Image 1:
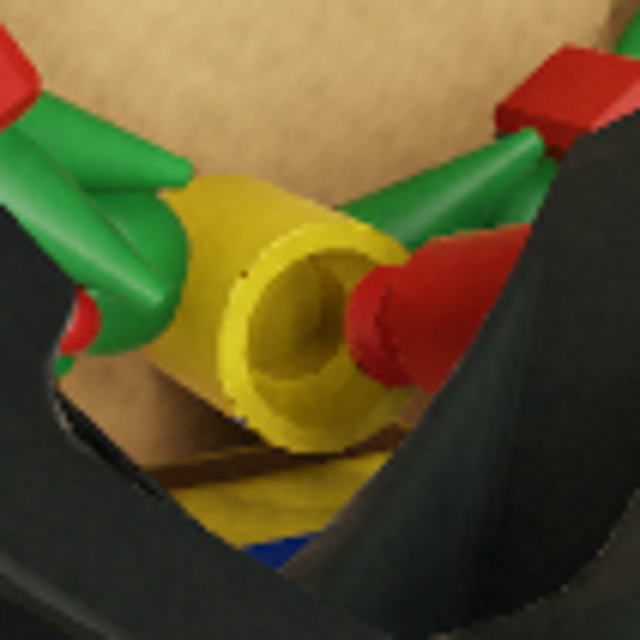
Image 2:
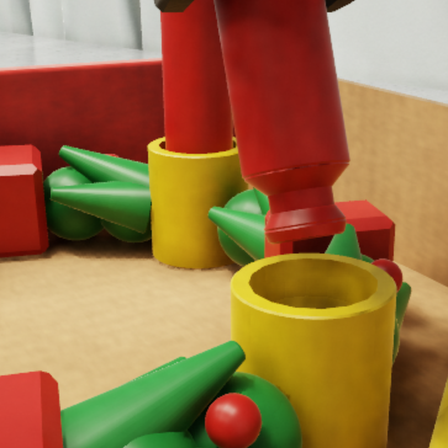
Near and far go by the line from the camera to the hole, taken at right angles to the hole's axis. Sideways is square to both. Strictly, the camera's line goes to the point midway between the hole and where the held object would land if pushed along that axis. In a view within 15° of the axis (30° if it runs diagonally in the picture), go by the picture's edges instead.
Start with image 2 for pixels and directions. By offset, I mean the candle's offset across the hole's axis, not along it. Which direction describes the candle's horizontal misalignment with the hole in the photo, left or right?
Left
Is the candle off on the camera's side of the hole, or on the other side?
the other side
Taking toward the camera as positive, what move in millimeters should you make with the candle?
3.8 mm
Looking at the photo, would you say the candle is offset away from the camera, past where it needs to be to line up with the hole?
Yes
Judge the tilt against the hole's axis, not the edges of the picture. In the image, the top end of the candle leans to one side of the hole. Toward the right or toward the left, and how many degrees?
Toward the left, 10°
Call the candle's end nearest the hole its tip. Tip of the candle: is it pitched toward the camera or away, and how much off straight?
Toward, 19°
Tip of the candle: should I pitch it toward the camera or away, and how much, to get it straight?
Away, 19°
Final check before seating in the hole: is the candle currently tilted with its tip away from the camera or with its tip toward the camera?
It is tilted with its tip 19° toward the camera.
